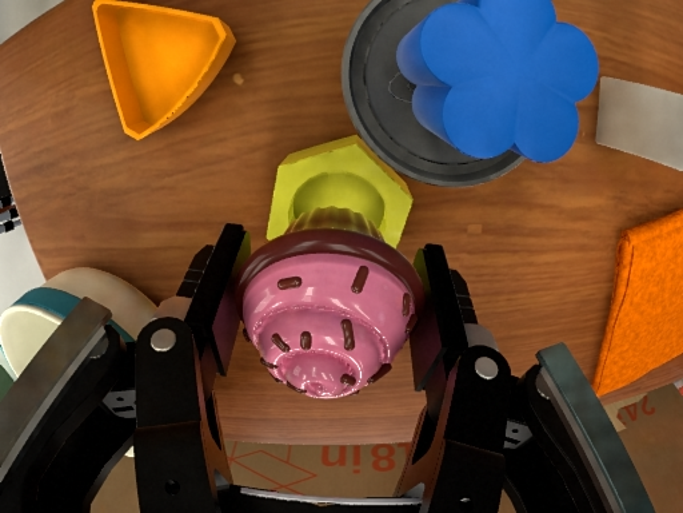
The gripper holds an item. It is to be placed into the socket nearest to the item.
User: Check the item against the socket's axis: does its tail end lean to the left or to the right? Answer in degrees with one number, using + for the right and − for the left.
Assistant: 2
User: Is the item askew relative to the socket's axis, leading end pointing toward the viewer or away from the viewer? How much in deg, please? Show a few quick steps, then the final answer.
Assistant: Leading end at (333, 247)
50 mm back along its center line: (323, 388)
If it were straight, that would be at (319, 357)
The difference has a component of 33.6 px away from the viewer
At about 3.05 px/mm, that's 33.6 / 3.05 = 11.0 mm
Its tail end leans asin(11.0 / 50) = 13° that way, so its leading end points toward the viewer
Final answer: toward, 13°
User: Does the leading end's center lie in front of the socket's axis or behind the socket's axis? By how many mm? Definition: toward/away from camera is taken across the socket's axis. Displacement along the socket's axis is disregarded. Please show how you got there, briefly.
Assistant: Leading end at (333, 247), socket at (337, 219)
Gap along the axis ≈ 29.8 mm
Pushed straight in, it lands at (337, 214)
Its miss has a component of 5.1 px toward the viewer
Scale that way ≈ 2.3 px/mm
Offset = 5.1 / 2.3 = 2.2 mm
Final answer: in front, 2.2 mm
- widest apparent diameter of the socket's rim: 99 px
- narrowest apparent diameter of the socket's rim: 91 px
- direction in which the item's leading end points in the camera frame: [0.03, -0.66, 0.75]
